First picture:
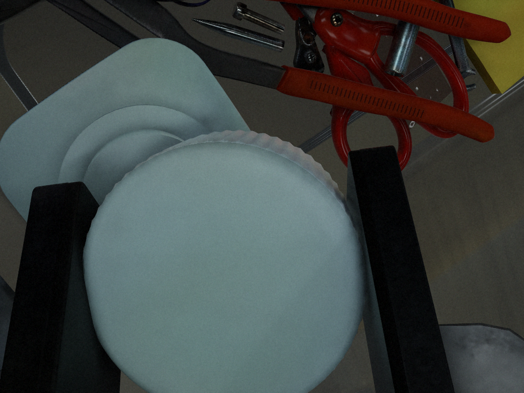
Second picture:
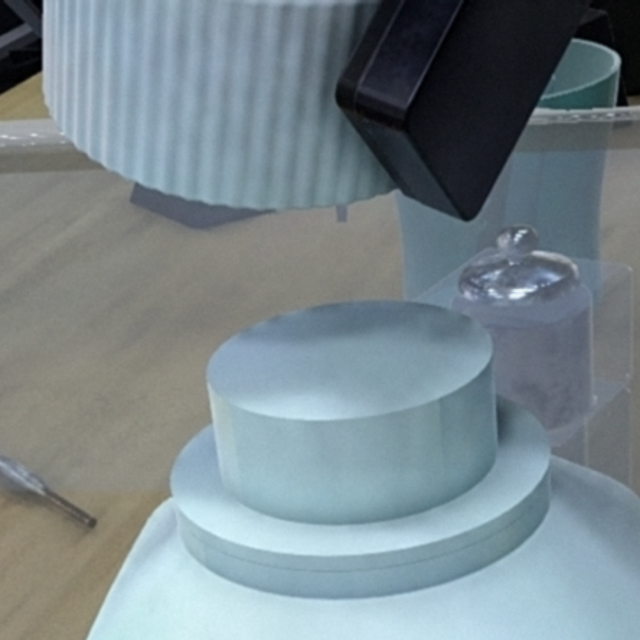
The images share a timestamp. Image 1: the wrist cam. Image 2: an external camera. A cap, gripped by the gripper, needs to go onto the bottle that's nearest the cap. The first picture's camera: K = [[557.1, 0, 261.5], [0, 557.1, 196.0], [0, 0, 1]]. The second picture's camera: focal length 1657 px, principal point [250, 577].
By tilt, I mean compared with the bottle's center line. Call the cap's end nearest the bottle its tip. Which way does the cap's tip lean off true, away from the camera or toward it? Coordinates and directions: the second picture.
Away
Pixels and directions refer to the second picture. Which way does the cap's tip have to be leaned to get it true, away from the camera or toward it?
Toward
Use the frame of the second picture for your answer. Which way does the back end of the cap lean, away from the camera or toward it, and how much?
Toward the camera, 14 degrees.
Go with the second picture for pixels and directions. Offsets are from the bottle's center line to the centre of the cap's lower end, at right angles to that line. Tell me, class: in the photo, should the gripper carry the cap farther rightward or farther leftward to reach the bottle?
It should carry it farther rightward.
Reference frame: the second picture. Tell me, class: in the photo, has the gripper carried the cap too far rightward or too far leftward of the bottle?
It has carried it too far leftward.
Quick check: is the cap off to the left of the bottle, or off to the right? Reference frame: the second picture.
It's off to the left.
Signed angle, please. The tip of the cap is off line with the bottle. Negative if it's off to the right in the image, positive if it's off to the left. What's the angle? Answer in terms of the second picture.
11°
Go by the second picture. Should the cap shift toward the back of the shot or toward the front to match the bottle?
Toward the front
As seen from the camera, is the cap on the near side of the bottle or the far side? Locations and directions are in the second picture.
far
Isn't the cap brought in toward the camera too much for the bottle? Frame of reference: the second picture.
No
